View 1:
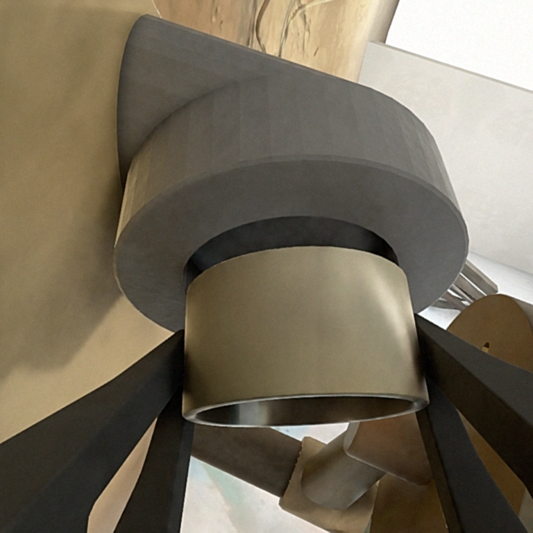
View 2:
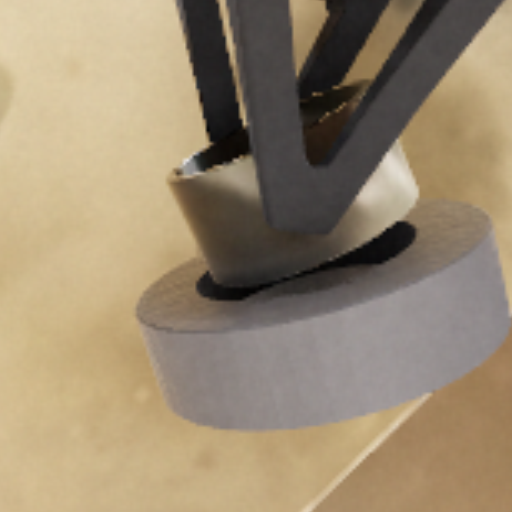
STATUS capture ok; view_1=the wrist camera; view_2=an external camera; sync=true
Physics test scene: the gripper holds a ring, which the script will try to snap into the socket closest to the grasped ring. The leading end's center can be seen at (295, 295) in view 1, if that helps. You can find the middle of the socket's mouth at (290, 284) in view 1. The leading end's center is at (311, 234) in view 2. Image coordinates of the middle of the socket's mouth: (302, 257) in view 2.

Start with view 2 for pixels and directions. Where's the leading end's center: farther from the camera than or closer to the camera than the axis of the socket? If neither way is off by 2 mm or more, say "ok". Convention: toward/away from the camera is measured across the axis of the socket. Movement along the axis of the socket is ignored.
ok

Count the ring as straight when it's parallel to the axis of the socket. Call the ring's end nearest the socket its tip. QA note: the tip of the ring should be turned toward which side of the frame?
Left

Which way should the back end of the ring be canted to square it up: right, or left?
It should be canted right.

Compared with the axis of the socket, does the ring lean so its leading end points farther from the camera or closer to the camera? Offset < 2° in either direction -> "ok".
ok

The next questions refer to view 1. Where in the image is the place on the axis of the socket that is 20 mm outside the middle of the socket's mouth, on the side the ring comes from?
(295, 353)

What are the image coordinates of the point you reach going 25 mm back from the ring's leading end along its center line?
(302, 394)

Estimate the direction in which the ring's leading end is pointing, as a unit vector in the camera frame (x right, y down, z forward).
[-0.04, -0.91, 0.42]

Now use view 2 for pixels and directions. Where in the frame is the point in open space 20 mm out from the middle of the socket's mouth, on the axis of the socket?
(283, 184)

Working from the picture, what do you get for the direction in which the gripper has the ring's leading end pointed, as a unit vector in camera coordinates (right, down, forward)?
[0.44, 0.86, 0.26]

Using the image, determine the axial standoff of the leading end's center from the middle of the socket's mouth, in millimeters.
5 mm

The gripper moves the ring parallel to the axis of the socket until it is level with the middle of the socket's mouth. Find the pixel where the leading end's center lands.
(317, 254)

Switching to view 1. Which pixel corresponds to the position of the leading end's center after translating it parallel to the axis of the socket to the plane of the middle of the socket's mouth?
(294, 277)

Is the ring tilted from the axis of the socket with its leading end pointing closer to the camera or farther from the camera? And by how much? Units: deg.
Closer, 9°

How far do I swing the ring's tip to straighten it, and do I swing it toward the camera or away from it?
9°, away from the camera
